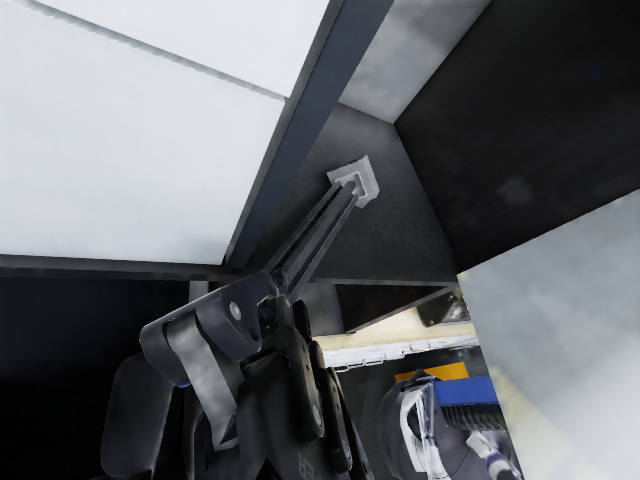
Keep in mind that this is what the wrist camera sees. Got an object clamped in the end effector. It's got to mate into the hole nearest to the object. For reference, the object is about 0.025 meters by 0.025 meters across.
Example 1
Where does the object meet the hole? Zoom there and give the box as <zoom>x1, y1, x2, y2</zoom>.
<zoom>290, 160, 390, 260</zoom>
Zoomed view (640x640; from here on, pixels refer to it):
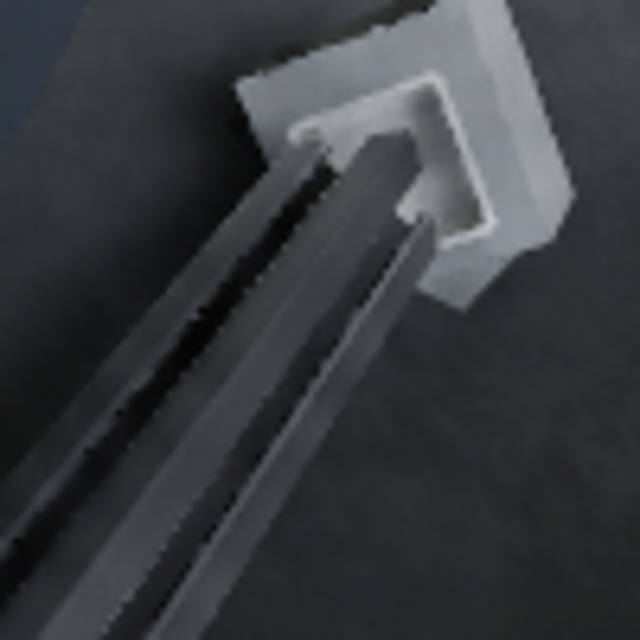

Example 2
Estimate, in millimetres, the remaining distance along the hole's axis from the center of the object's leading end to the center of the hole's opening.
Hard to tell from this far: roughly 0 to 34 mm. A closer look would settle it.

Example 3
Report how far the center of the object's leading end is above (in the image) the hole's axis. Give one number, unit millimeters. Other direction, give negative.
0

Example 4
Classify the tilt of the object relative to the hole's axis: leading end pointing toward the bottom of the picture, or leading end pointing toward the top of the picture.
Up

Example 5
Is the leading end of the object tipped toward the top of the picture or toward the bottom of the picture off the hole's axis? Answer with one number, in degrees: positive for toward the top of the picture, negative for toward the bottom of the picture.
9

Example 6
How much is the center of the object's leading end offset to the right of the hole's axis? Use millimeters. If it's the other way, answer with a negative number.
-2

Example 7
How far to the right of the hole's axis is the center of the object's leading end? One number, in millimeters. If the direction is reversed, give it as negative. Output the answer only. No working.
-2
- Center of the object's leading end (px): (363, 199)
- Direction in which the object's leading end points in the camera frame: [0.39, -0.57, 0.72]

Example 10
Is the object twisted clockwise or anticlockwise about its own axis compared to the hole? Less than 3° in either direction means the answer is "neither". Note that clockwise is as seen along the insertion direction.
Clockwise

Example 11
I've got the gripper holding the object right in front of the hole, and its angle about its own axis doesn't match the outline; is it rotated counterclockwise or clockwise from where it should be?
It's rotated 11° clockwise from where it should be.
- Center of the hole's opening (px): (391, 178)
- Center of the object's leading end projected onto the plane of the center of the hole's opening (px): (382, 176)
